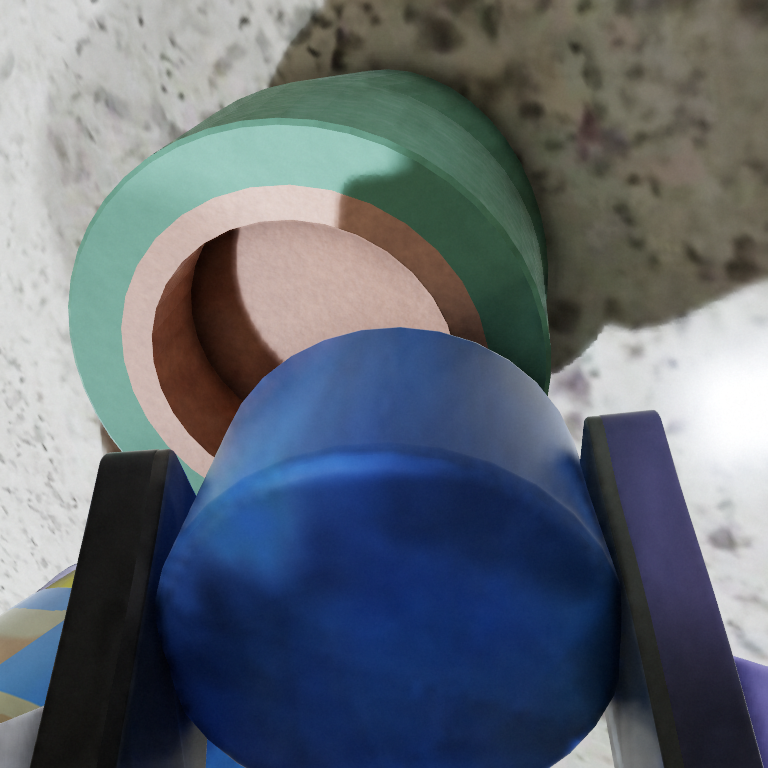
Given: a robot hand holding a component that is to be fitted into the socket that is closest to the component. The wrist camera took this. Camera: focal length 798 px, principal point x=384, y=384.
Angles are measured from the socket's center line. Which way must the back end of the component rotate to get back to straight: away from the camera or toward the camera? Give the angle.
Away from the camera, 5°
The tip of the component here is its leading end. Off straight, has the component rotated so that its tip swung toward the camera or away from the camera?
Away from the camera
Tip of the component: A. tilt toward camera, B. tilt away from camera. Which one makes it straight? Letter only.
A
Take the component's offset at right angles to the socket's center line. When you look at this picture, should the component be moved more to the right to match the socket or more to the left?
left
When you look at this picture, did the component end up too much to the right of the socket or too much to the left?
right
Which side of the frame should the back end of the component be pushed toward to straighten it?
Left
